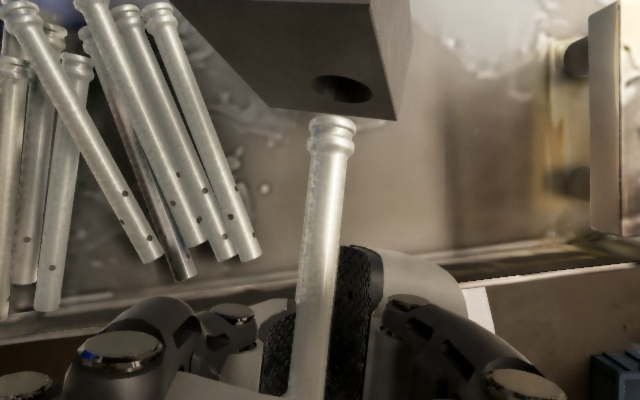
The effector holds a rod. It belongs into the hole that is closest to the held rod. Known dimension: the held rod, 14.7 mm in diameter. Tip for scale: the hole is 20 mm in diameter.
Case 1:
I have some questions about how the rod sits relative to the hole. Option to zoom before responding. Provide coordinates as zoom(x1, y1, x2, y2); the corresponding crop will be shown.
zoom(200, 0, 480, 280)
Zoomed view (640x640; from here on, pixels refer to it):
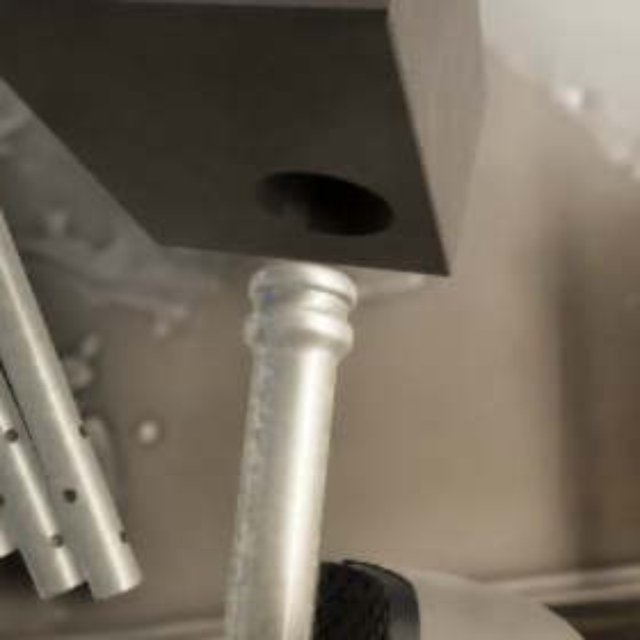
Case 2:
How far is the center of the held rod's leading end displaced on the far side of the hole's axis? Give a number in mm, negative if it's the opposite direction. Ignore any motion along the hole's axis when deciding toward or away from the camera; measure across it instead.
-0.6
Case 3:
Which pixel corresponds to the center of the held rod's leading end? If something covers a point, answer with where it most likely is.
(304, 280)
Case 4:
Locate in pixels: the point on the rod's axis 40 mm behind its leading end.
(272, 572)
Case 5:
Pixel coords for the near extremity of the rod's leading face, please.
(308, 261)
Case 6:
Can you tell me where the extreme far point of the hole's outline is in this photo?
(317, 231)
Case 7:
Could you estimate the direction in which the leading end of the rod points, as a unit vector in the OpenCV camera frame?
[0.11, -0.98, 0.15]
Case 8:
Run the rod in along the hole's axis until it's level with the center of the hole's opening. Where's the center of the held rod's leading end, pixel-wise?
(320, 203)
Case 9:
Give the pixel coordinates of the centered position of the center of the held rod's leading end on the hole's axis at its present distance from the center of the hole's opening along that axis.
(307, 282)
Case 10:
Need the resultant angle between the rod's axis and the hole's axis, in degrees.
6°
